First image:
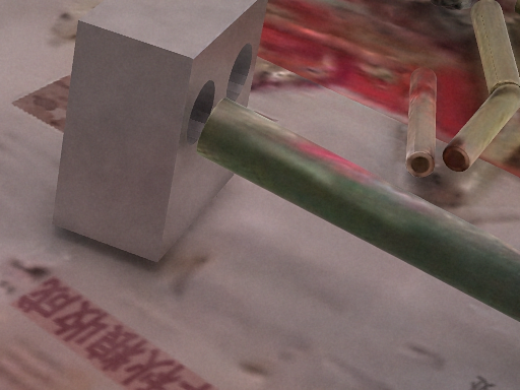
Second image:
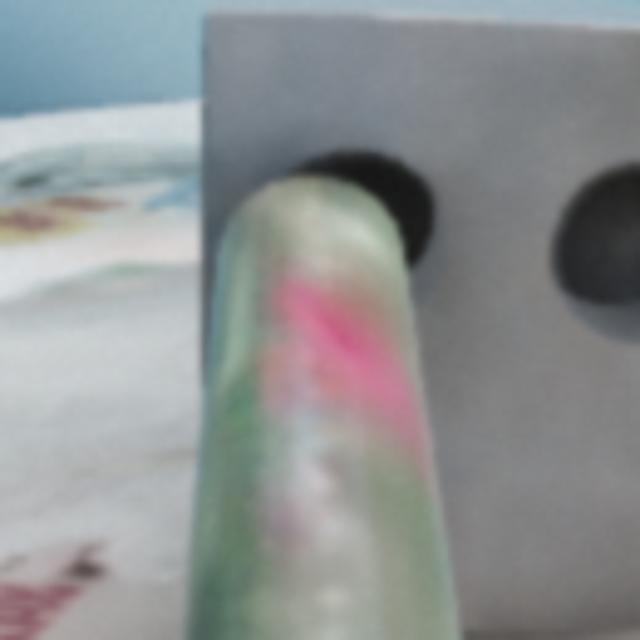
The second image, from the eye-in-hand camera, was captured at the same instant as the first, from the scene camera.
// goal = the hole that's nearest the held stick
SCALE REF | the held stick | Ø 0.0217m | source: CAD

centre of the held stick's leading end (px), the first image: [210, 125]
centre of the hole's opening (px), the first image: [201, 112]
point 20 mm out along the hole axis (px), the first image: [254, 130]
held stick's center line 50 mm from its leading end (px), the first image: [339, 192]
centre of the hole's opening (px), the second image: [351, 244]
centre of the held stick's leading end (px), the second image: [310, 259]
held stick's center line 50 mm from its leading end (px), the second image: [315, 468]
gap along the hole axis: 6 mm
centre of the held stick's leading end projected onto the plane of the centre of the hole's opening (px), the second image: [310, 248]
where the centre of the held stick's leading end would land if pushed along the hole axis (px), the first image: [195, 119]
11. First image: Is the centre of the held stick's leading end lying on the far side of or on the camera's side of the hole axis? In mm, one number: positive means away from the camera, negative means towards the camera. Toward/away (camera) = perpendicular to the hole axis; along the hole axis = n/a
-4
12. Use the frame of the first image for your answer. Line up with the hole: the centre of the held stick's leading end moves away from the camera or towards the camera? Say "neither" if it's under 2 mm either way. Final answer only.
away
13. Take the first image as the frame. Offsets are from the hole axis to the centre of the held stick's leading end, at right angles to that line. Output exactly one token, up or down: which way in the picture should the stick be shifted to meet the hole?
up
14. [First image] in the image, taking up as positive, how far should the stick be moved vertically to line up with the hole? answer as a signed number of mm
+3 mm
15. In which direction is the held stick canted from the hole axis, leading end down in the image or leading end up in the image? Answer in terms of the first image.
up
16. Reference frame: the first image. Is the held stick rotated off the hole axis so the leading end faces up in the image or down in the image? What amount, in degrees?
up, 8 degrees
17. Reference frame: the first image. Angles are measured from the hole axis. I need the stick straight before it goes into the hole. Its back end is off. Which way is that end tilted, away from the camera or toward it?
Away from the camera.
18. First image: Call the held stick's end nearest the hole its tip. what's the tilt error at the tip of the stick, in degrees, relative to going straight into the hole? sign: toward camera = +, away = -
+4°
